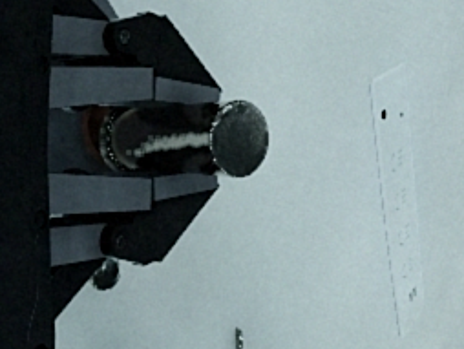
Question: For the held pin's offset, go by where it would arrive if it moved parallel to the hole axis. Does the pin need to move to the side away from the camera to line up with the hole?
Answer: Yes
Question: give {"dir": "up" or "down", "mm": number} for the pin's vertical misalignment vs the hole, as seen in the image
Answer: {"dir": "down", "mm": 5}
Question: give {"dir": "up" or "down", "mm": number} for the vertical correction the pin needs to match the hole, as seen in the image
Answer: {"dir": "up", "mm": 5}
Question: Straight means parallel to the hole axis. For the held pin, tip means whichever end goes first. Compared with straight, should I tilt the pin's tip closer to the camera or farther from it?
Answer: Closer to the camera.
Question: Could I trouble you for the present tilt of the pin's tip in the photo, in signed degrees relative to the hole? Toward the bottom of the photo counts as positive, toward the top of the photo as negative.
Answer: +4°
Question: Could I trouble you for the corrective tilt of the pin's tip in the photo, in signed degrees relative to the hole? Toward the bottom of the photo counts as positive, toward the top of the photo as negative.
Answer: -4°
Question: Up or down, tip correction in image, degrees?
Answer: Up 4°
